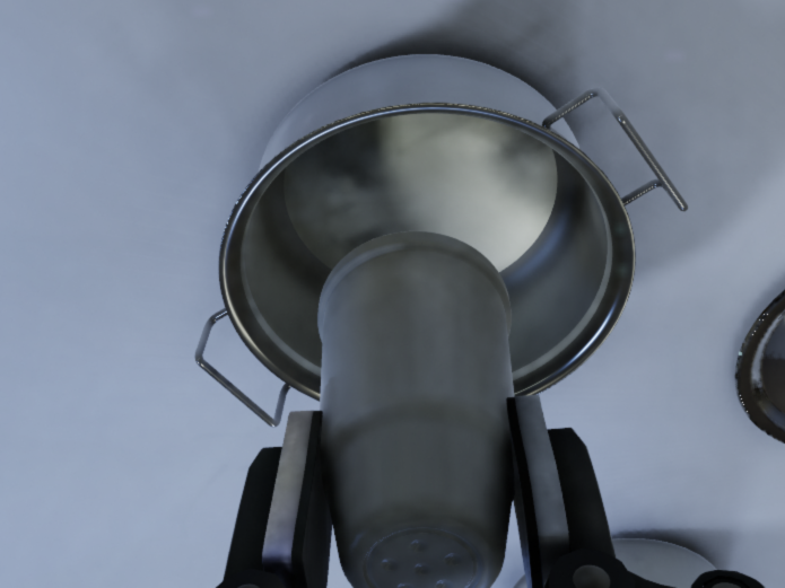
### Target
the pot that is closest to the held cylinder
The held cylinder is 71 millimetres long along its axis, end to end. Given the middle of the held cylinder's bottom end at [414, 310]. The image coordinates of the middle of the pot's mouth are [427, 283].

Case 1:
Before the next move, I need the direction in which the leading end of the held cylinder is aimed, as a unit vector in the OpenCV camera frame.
[0.00, -0.44, 0.90]

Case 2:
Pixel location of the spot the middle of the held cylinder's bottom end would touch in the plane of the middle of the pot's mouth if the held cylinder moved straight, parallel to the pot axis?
[413, 300]

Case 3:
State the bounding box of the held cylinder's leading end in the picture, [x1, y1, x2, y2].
[319, 228, 509, 383]

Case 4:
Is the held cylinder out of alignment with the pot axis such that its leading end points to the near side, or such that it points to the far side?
far side

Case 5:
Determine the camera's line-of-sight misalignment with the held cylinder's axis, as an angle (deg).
37 degrees

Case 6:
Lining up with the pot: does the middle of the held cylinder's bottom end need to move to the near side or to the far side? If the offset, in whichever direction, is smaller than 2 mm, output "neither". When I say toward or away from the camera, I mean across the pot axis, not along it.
near side

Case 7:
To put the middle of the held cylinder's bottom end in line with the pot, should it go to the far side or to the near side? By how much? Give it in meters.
near side, 0.0052 m

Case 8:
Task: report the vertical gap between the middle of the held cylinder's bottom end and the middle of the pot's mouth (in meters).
0.0035 m

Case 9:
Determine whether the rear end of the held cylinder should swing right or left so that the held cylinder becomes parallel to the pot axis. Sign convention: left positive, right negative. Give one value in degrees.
-1
